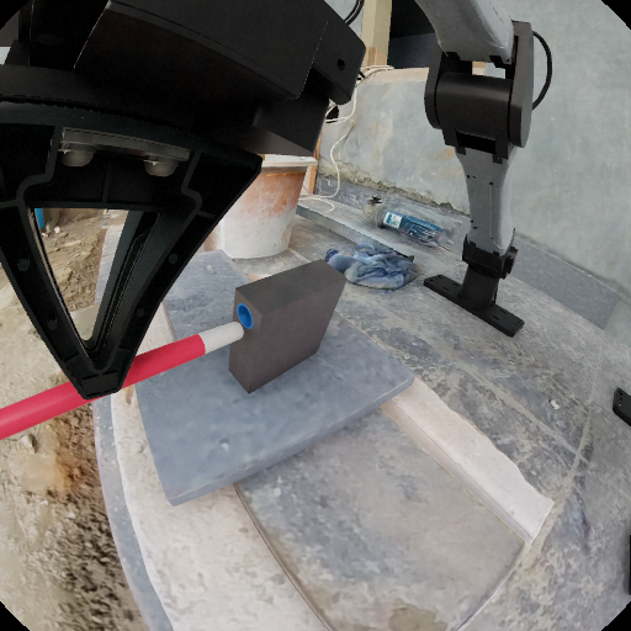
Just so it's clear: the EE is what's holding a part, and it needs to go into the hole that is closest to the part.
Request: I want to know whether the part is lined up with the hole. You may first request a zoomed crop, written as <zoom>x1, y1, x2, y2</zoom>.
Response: <zoom>170, 260, 300, 390</zoom>
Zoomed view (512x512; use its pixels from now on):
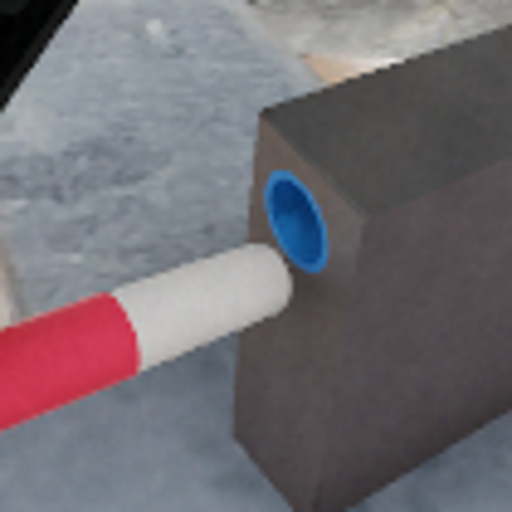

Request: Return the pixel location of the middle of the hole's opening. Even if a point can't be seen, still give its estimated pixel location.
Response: (295, 221)

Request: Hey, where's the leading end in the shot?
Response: (272, 275)

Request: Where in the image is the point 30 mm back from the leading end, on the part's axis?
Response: (32, 367)

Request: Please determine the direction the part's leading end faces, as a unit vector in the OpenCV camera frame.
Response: [0.61, -0.26, 0.75]

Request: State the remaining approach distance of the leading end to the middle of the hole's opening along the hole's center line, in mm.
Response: 3.2 mm

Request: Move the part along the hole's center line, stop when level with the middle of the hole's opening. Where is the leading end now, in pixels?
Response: (296, 264)

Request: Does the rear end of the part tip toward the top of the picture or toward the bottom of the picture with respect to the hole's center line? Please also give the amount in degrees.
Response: Up, 3°

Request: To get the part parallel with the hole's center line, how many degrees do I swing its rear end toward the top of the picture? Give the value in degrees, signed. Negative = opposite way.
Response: -3

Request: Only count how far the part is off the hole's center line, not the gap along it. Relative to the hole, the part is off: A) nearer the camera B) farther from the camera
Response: B

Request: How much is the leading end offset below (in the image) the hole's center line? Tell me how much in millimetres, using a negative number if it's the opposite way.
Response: 4.2

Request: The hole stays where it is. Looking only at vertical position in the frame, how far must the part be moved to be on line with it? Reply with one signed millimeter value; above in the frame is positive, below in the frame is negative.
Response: +4.2 mm

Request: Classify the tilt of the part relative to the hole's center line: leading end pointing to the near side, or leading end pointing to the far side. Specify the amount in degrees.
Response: Far side, 8°

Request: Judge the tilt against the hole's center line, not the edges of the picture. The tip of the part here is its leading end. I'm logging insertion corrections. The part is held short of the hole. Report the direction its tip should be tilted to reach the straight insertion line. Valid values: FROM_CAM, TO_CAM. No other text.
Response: TO_CAM
